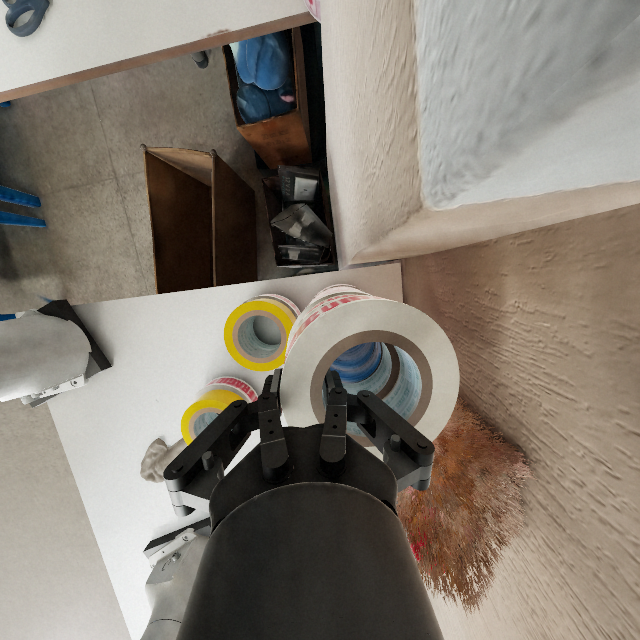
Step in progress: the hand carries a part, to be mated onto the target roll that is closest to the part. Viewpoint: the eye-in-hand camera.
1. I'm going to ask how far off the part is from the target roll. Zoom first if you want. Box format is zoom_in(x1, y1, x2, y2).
zoom_in(240, 270, 480, 510)
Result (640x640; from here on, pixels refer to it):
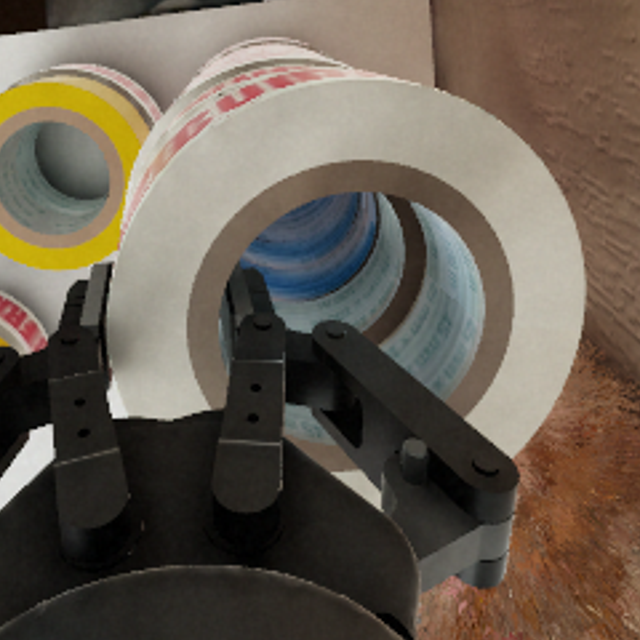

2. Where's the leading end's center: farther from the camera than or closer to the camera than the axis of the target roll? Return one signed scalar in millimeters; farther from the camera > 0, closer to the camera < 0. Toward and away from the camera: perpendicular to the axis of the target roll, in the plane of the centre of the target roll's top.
-2.5

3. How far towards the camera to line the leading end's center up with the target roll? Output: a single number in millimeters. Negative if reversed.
-2.5

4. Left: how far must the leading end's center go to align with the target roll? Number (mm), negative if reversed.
5.6
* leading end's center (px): [319, 268]
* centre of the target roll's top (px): [300, 256]
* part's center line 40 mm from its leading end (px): [353, 322]
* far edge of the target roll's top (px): [342, 417]

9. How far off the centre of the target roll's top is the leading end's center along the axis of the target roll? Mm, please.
Unclear from this far: probably 11 to 36 mm. A closer look would help.
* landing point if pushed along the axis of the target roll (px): [312, 247]
